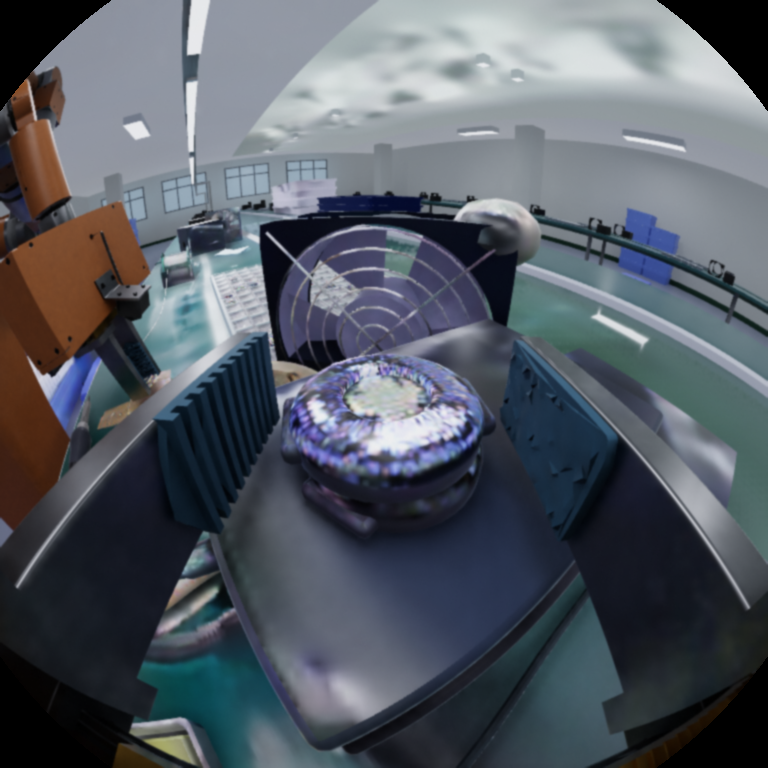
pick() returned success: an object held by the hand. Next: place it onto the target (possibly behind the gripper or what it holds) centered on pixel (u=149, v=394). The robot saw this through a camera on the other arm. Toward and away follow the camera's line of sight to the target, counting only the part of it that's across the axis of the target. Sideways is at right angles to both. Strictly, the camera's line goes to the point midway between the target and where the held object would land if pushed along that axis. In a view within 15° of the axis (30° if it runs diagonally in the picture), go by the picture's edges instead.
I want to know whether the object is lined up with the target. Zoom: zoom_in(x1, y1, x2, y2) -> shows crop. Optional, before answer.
zoom_in(100, 340, 200, 440)
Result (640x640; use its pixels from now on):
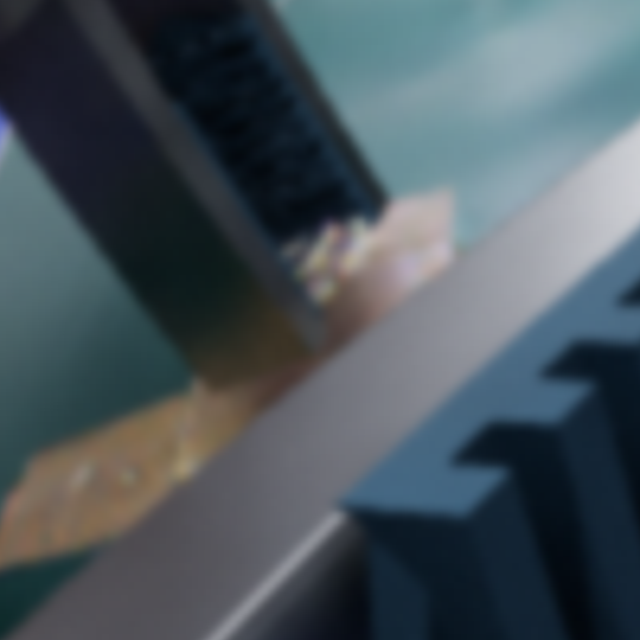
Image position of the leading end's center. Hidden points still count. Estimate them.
(296, 287)
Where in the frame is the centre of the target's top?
(317, 349)
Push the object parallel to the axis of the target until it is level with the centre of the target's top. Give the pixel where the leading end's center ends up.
(319, 341)
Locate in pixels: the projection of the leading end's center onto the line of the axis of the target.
(294, 295)
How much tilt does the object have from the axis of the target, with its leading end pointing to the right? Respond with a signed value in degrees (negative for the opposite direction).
18
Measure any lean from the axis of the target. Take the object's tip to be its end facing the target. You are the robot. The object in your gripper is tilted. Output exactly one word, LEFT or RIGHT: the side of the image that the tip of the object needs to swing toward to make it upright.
LEFT
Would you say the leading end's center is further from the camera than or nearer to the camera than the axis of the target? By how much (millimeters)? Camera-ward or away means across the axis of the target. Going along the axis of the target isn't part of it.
Can't tell exactly from this view: somewhere between 1 mm nearer and 9 mm further. I'd look again from closer, or from another side.
